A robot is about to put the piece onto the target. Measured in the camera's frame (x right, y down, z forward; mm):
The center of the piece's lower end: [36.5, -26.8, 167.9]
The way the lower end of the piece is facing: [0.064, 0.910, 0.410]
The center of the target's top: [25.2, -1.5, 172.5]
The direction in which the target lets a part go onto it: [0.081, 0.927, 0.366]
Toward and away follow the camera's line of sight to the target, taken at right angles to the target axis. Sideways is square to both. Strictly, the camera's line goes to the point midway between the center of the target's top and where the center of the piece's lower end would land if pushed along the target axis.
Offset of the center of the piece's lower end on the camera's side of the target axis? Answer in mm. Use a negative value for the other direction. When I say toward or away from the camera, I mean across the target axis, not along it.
-7

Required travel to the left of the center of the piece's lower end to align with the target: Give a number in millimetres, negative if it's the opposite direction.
12

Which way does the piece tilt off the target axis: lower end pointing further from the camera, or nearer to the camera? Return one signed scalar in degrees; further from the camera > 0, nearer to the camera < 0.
2

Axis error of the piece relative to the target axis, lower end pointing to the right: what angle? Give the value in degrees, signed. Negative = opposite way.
-1
